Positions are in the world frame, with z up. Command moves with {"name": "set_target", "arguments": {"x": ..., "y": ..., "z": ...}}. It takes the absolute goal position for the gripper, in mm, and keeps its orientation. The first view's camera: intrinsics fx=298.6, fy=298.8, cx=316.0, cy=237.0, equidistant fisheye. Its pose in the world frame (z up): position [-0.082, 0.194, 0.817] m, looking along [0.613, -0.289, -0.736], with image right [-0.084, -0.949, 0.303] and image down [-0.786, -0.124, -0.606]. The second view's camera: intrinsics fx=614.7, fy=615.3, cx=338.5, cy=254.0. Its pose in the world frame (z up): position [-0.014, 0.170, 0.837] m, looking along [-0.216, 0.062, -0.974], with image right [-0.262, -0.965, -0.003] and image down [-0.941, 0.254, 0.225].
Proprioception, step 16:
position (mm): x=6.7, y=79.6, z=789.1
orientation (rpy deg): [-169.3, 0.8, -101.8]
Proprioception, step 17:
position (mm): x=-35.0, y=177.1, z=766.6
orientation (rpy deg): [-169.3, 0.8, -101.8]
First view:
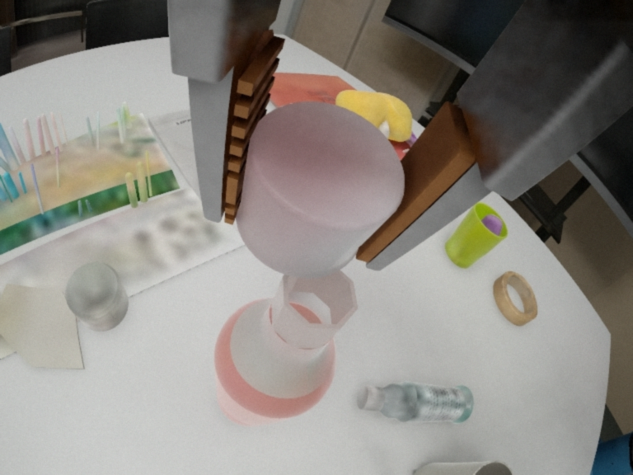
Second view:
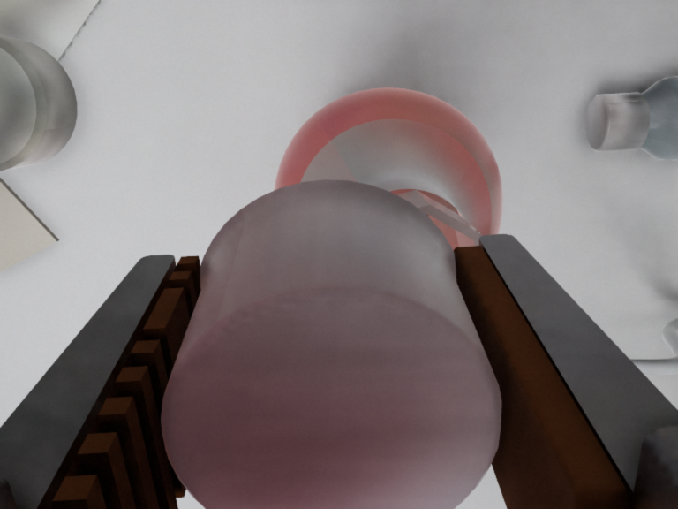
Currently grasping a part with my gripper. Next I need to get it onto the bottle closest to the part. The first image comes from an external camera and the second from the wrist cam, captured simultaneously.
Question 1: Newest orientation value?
[-169.3, 0.8, -101.8]
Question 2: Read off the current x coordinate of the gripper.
-35.0 mm
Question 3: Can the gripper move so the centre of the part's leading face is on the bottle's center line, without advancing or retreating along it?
{"name": "set_target", "arguments": {"x": -42.0, "y": 165.1, "z": 766.6}}
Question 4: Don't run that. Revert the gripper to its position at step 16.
{"name": "set_target", "arguments": {"x": 6.7, "y": 79.6, "z": 789.1}}
